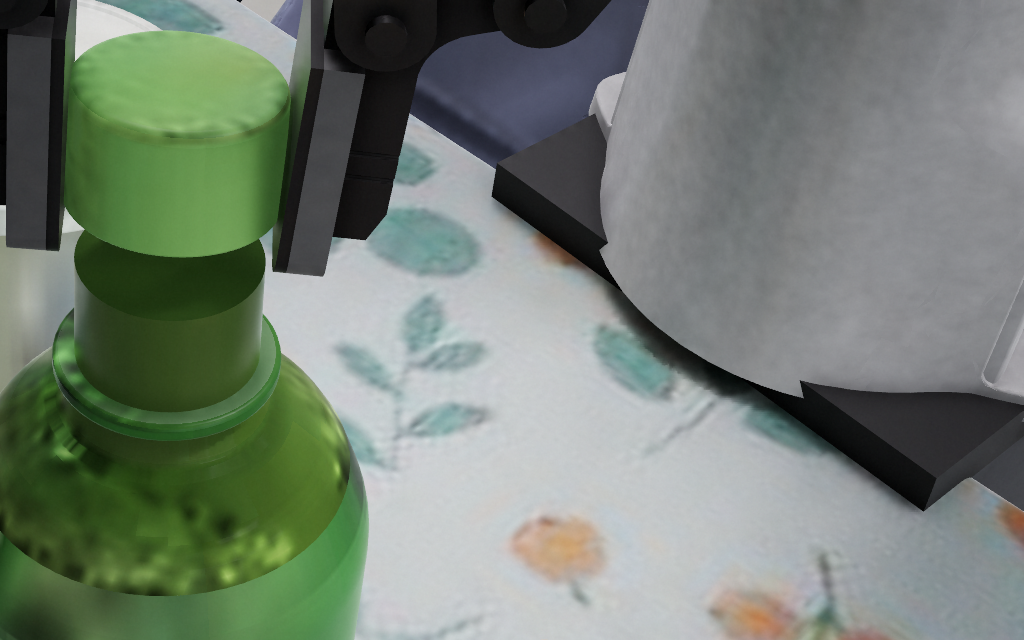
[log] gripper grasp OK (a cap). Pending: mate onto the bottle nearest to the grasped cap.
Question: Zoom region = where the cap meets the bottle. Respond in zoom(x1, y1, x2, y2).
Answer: zoom(0, 20, 400, 420)
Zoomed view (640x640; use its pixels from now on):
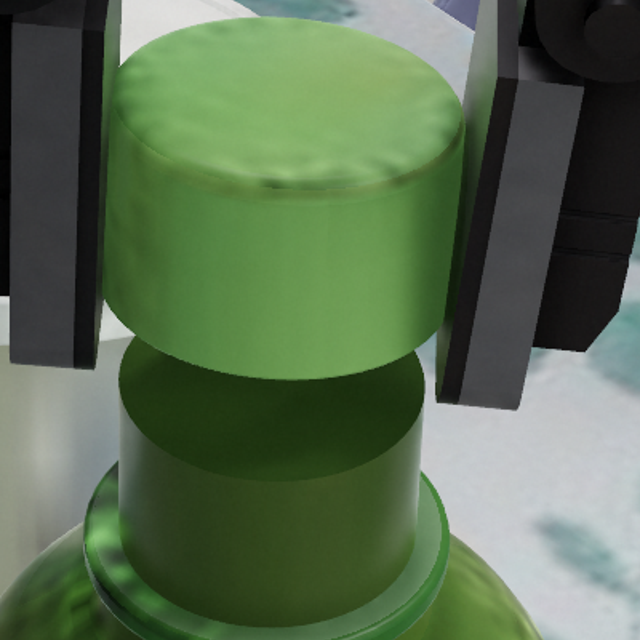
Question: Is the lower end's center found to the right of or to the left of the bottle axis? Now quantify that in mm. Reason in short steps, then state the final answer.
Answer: Lower end at (276, 282), bottle at (273, 379)
Gap along the axis ≈ 10.7 mm
Pushed straight on, it lands at (273, 380)
Its miss has a component of 0.2 px to the right
Scale that way ≈ 11.8 px/mm
Offset = 0.2 / 11.8 = 0.0 mm
=> 0.0 mm
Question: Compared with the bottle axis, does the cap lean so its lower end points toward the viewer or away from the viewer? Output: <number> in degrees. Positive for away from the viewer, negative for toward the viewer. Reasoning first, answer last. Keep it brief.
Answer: If it were straight, the cap would be seen about 51° from end-on
It's seen about 57° from end-on
Its back end leans 57 - 51 = 6° away from the viewer, so its lower end points toward the viewer
=> -6
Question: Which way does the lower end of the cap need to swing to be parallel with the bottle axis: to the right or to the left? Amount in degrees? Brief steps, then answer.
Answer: Lower end at (276, 282)
10 mm back along its center line: (283, 180)
If it were straight, that would be at (280, 187)
The difference has a component of 3.0 px to the right
At about 12.39 px/mm, that's 3.0 / 12.39 = 0.2 mm
Its back end leans asin(0.2 / 10) = 1° that way, so its lower end points to the left
=> 1° right
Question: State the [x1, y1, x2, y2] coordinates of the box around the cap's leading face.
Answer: [98, 191, 451, 381]
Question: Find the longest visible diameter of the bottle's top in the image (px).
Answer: 307
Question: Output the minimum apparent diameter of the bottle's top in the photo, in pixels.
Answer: 195
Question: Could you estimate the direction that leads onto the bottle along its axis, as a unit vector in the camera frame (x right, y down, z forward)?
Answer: [-0.14, 0.74, 0.66]
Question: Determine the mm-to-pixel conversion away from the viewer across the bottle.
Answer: 7.5
